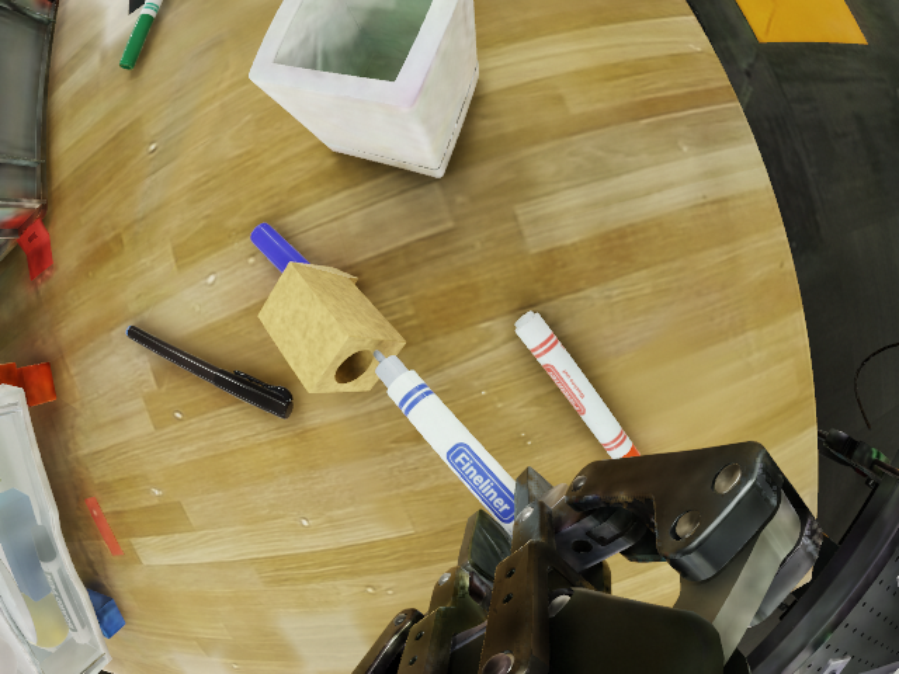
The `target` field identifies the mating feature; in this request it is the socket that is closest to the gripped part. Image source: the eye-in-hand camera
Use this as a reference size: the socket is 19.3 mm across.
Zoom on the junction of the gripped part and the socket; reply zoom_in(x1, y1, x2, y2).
zoom_in(270, 280, 470, 480)
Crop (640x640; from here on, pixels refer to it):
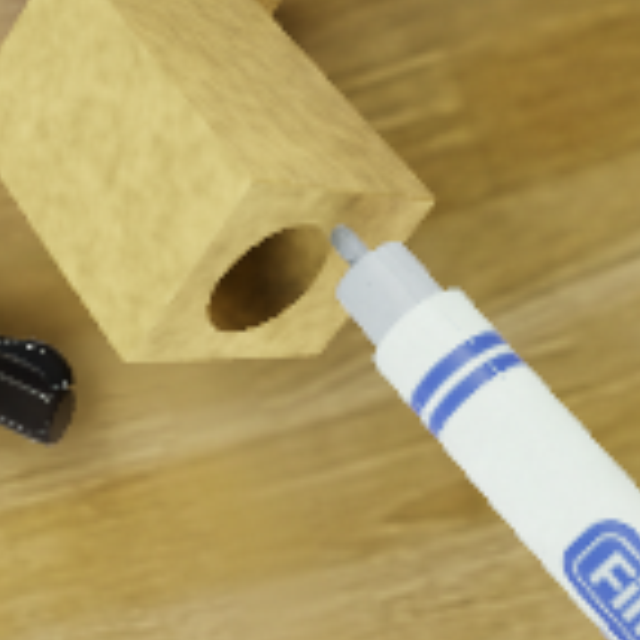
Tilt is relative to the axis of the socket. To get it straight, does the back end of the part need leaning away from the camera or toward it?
Toward the camera
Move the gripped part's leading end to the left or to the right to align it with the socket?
Left
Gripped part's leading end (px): [334, 228]
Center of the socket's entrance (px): [269, 279]
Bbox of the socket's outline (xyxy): [207, 224, 330, 332]
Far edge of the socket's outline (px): [292, 304]
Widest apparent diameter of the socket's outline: 147 px
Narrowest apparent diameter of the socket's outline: 71 px
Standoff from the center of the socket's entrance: 0.9 mm
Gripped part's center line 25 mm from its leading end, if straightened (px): [452, 365]
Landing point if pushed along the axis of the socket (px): [330, 224]
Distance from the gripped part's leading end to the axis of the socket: 10.8 mm
